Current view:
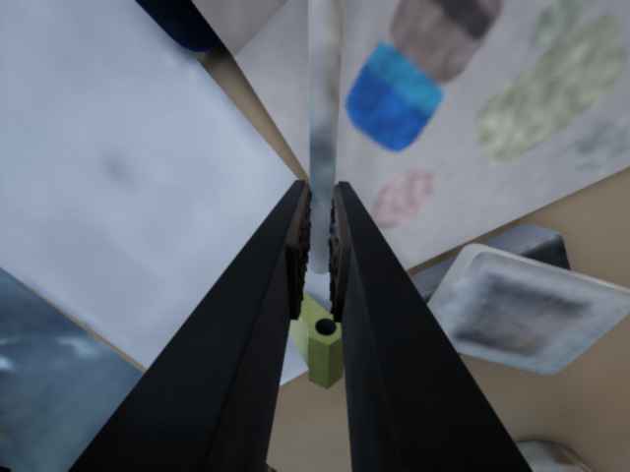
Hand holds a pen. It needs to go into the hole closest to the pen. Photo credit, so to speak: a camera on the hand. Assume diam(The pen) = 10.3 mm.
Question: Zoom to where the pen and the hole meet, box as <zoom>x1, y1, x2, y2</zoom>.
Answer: <zoom>200, 150, 420, 370</zoom>
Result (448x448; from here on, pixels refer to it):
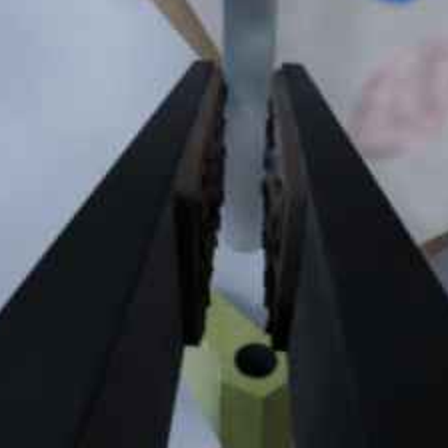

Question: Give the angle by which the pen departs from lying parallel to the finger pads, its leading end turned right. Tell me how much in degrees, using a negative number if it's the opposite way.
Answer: 1

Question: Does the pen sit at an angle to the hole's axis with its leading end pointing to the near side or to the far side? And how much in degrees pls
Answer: Far side, 2°

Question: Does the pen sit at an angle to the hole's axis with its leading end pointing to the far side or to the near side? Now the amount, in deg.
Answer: Far side, 2°
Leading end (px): (245, 245)
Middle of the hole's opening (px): (256, 359)
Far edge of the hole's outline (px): (256, 343)
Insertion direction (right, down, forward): [0.00, 0.93, 0.37]
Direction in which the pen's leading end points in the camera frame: [-0.01, 0.92, 0.39]
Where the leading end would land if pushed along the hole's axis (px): (243, 359)
